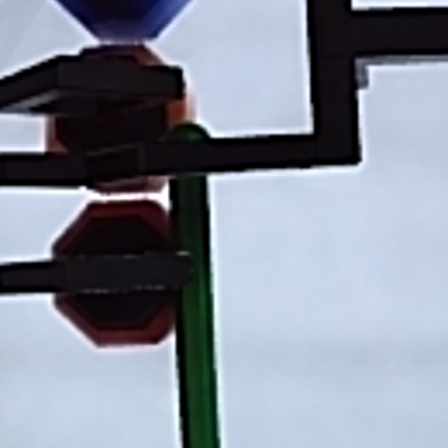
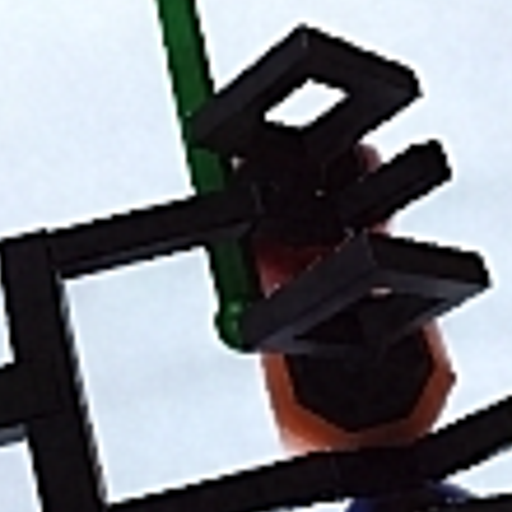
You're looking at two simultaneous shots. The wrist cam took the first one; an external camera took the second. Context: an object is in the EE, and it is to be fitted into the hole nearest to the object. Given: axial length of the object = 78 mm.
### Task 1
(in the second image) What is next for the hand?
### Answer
Tilt the object's rear end 4 deg closer to the camera, pivoting on its leading end. Shift the object 9.3 mm right and 9.9 mm closer to the camera. Then guide it straight in.
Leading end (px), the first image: [186, 121]
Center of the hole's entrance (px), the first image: [84, 105]
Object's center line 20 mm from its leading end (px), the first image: [194, 315]
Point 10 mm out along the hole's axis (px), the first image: [88, 212]
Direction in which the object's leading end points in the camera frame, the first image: [-0.03, -1.00, -0.08]
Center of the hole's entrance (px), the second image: [359, 283]
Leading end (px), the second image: [253, 350]
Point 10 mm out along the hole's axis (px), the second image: [323, 168]
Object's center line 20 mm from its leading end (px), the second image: [207, 151]
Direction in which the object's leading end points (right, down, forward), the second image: [0.31, 0.83, -0.47]
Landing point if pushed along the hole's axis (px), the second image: [255, 357]
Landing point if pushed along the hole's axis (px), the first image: [186, 115]
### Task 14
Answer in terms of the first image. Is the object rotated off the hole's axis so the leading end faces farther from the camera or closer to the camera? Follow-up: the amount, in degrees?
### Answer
4 deg closer
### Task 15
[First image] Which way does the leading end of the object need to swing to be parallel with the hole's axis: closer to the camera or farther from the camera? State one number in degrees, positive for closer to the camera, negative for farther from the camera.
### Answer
-4
